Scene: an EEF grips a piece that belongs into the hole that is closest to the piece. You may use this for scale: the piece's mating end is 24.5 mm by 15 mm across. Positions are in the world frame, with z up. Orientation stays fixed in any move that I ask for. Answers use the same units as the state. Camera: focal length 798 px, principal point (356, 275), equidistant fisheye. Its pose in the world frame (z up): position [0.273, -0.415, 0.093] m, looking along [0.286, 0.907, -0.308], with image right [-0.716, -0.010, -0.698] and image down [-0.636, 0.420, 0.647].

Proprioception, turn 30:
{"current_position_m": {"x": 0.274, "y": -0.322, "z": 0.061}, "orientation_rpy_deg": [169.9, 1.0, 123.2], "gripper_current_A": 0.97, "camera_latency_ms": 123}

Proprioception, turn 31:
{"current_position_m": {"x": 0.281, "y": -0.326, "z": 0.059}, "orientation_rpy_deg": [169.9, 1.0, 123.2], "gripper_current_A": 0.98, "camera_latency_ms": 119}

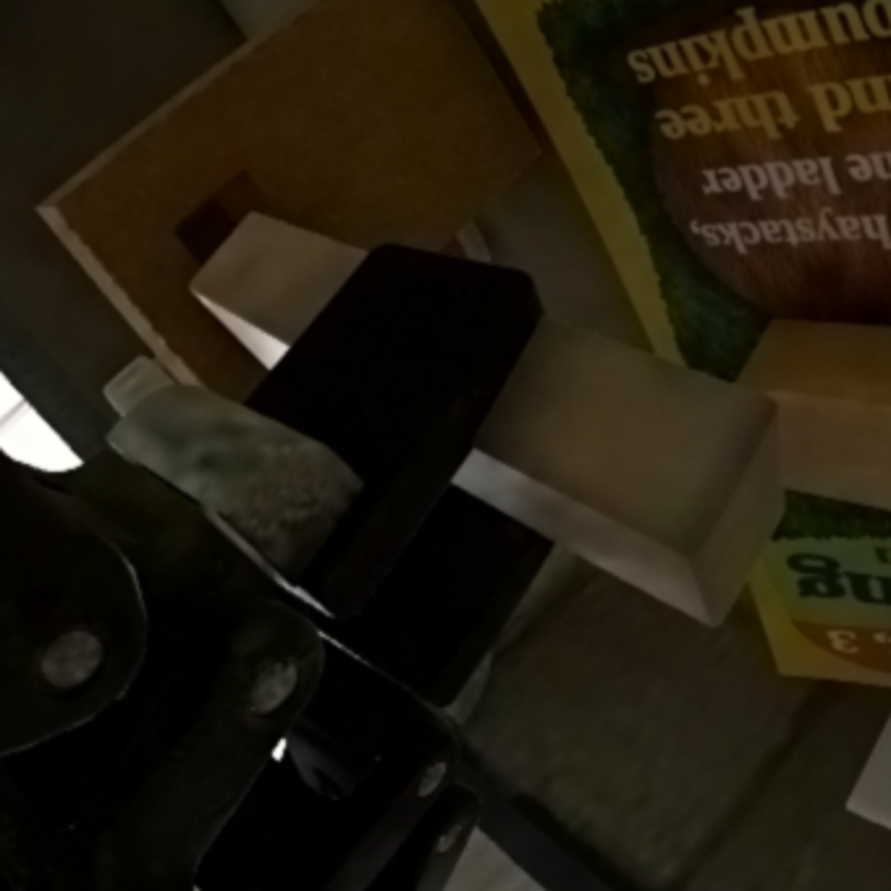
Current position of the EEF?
{"x": 0.281, "y": -0.326, "z": 0.059}
